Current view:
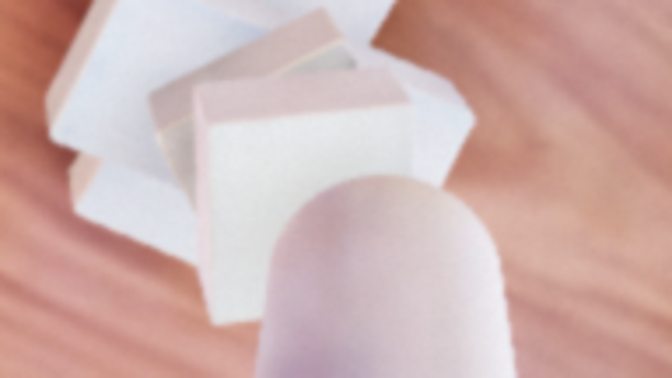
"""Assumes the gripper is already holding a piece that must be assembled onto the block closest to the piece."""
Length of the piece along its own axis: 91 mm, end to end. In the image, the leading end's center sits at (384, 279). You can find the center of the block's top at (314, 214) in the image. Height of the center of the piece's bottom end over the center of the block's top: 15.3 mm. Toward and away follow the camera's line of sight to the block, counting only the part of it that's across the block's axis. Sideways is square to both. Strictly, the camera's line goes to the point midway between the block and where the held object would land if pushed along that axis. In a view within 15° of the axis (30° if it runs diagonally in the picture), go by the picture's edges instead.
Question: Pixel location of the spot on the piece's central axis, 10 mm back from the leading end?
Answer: (383, 322)
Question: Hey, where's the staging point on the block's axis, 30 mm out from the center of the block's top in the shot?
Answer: (365, 331)
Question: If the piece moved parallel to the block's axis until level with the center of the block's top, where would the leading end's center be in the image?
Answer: (357, 223)
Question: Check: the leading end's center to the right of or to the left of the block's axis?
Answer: right
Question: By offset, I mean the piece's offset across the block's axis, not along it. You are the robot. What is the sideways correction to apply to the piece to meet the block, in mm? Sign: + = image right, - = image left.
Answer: -5 mm
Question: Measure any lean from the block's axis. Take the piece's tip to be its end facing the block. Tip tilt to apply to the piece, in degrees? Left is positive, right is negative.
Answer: +14°
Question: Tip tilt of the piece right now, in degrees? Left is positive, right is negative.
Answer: -14°
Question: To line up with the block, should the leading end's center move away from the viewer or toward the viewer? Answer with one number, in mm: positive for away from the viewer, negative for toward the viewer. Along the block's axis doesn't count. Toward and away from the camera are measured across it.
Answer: -4
